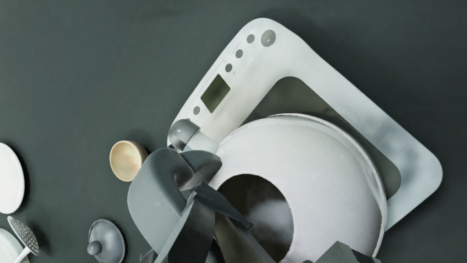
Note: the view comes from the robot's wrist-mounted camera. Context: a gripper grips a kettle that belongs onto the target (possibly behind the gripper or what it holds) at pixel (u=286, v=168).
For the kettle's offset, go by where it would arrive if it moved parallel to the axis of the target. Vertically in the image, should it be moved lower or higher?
Higher
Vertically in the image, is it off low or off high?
Low
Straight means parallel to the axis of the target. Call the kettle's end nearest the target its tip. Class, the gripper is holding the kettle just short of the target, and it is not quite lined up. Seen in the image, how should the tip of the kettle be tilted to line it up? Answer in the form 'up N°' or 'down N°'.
up 6°
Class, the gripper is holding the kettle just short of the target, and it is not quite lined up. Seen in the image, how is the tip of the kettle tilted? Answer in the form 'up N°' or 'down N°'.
down 6°
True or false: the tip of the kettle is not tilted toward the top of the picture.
True
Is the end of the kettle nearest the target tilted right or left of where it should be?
right
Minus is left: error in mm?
8.9 mm
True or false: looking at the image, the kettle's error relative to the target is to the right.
True
